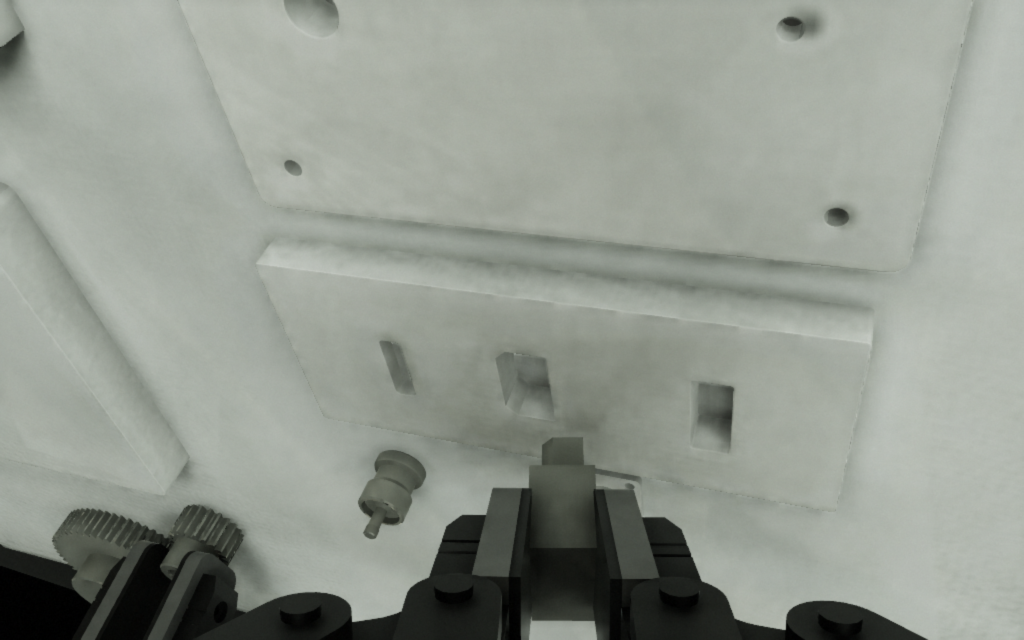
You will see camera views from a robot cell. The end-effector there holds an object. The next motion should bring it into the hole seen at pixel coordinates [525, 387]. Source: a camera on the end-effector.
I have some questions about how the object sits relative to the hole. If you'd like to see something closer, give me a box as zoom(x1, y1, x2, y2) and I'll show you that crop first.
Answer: zoom(410, 300, 740, 630)
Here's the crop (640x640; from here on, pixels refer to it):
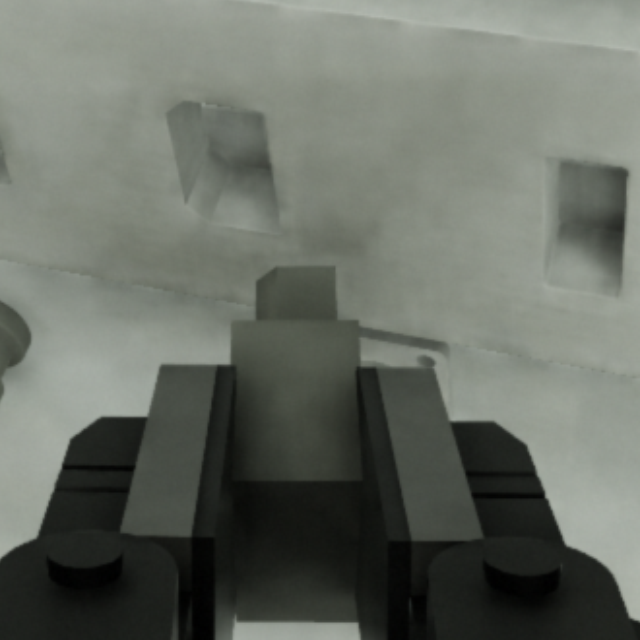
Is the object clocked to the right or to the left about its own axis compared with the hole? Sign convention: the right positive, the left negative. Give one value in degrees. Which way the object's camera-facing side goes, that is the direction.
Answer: 3
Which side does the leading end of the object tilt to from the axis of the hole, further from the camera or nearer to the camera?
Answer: further
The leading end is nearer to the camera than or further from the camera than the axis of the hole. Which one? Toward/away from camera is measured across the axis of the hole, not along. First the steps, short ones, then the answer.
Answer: Leading end at (297, 324), hole at (223, 169)
Gap along the axis ≈ 13.1 mm
Pushed straight in, it lands at (330, 221)
Its miss has a component of 12.2 px further from the camera
Scale that way ≈ 5.63 px/mm
Offset = 12.2 / 5.63 = 2.2 mm
=> further
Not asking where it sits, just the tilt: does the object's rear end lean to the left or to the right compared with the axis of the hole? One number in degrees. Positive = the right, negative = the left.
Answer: 13
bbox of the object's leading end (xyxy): [256, 266, 336, 378]
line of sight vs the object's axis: 48 degrees
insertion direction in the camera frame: [0.30, -0.71, 0.64]
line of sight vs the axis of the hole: 54 degrees
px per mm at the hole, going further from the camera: 5.7
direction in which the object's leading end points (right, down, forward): [0.04, -0.63, 0.77]
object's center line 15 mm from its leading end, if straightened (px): (254, 453)
